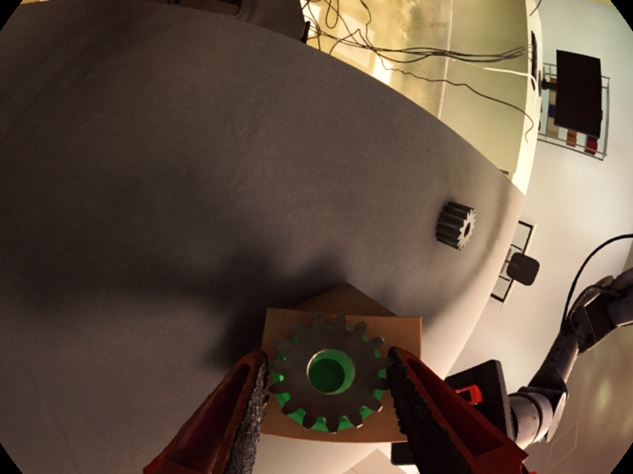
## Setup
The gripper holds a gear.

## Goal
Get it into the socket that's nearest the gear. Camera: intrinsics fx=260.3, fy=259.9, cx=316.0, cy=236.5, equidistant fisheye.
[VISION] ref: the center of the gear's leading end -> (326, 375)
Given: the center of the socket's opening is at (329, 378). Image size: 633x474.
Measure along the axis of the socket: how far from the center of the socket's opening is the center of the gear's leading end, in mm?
Unclear from nearly end-on: about 5 to 18 mm. A side view would help.
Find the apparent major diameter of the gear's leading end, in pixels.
100
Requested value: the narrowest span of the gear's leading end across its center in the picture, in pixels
95
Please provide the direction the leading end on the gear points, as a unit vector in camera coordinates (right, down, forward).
[-0.02, 0.55, 0.83]
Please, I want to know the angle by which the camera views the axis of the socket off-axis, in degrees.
5
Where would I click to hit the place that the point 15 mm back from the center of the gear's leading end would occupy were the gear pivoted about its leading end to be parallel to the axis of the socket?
(327, 378)
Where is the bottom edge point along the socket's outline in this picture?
(329, 424)
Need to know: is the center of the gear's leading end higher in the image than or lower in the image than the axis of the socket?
Higher
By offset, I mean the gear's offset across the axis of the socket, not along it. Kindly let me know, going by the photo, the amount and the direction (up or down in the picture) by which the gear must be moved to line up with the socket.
Down, 2.0 mm
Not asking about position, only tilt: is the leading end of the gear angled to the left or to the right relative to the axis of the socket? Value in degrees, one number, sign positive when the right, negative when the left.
-3
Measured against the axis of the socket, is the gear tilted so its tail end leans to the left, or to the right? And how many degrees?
3° right
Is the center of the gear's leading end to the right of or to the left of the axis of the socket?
Left
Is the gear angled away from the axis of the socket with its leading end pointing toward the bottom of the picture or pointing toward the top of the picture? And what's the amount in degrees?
8° down
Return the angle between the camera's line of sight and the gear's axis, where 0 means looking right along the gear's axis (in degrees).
5
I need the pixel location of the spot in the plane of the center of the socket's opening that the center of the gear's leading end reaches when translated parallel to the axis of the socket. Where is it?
(326, 374)
